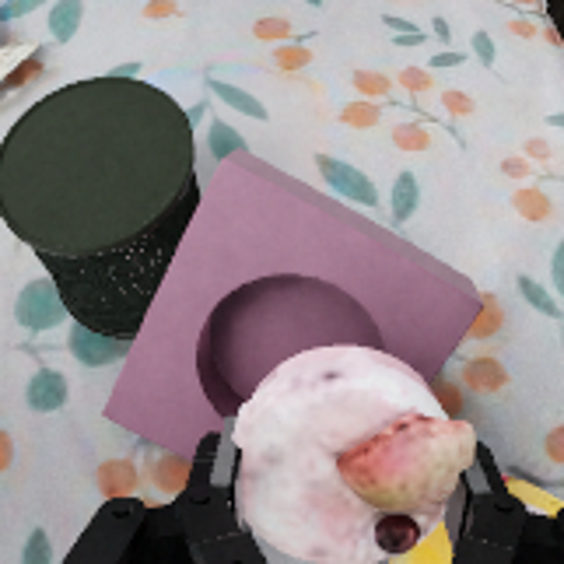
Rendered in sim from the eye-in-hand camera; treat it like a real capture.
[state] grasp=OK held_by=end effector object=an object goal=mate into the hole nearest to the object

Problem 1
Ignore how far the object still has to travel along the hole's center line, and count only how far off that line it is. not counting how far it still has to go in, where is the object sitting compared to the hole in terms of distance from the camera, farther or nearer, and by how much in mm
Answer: farther, 3.6 mm

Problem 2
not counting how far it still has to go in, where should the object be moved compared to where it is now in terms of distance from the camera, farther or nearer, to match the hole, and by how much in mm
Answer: nearer, 3.6 mm

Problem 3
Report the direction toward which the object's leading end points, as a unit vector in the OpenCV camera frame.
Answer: [0.05, -0.47, 0.88]

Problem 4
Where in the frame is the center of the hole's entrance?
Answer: (290, 366)

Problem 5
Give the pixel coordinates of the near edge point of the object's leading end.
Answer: (357, 344)

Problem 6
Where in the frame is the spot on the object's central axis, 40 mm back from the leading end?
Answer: (342, 514)

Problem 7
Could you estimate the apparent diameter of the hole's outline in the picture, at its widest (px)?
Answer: 191 px

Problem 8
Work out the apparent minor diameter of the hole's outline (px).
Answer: 172 px

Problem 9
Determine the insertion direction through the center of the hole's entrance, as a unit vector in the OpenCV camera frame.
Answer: [0.06, -0.43, 0.90]

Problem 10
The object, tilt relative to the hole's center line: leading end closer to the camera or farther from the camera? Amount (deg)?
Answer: Closer, 2°

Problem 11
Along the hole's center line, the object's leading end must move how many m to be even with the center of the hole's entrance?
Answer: Can't tell exactly from this far: roughly 0.0160 to 0.0410 m. A closer look would settle it.

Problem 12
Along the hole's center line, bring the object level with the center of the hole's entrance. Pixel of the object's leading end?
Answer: (345, 382)

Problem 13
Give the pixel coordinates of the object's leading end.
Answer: (343, 432)

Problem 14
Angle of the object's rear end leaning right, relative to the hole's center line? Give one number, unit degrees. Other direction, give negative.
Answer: 1

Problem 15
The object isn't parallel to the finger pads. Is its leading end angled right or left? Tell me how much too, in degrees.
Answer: Right, 2°
